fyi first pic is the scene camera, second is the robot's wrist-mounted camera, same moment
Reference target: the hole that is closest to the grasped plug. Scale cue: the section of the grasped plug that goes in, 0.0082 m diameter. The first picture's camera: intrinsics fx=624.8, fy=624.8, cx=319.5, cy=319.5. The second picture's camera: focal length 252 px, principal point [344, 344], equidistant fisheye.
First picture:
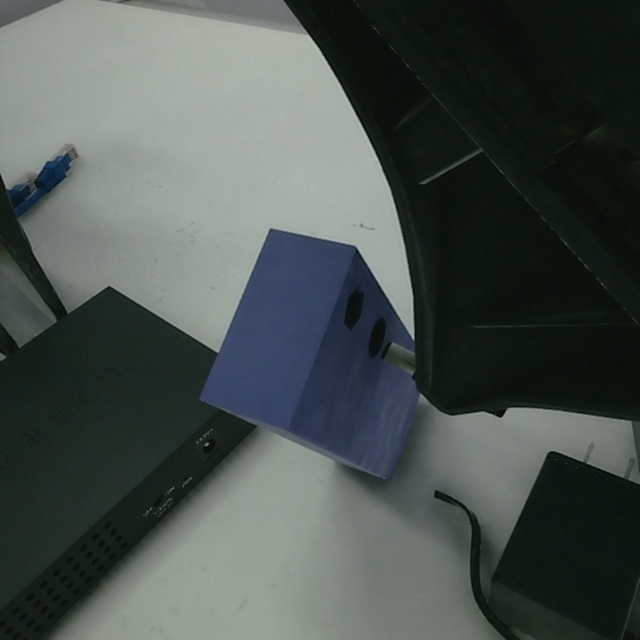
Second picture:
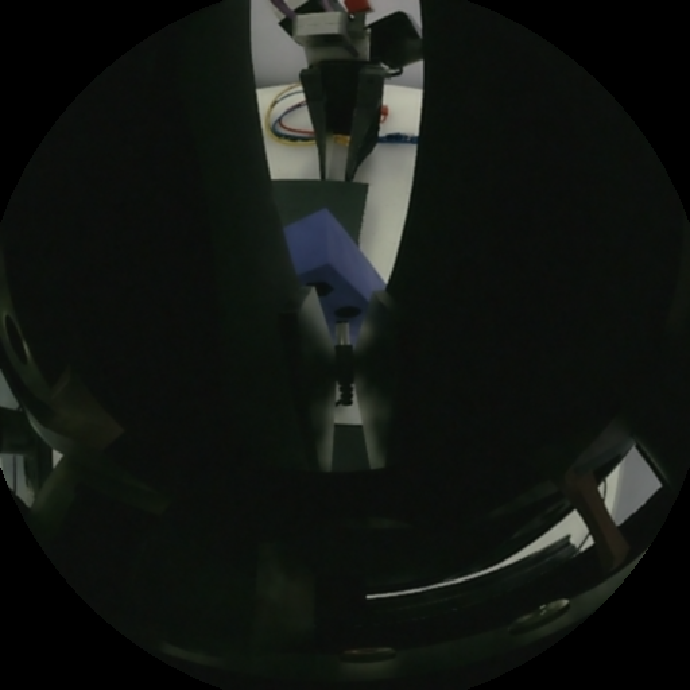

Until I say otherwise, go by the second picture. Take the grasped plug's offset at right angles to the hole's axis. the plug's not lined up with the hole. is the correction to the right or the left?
to the right
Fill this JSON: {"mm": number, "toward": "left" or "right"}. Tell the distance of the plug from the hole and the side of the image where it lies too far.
{"mm": 3, "toward": "left"}
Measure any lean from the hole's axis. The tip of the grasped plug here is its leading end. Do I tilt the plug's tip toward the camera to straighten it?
No.
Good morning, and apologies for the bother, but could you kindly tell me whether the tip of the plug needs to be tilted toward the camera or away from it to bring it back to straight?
Away
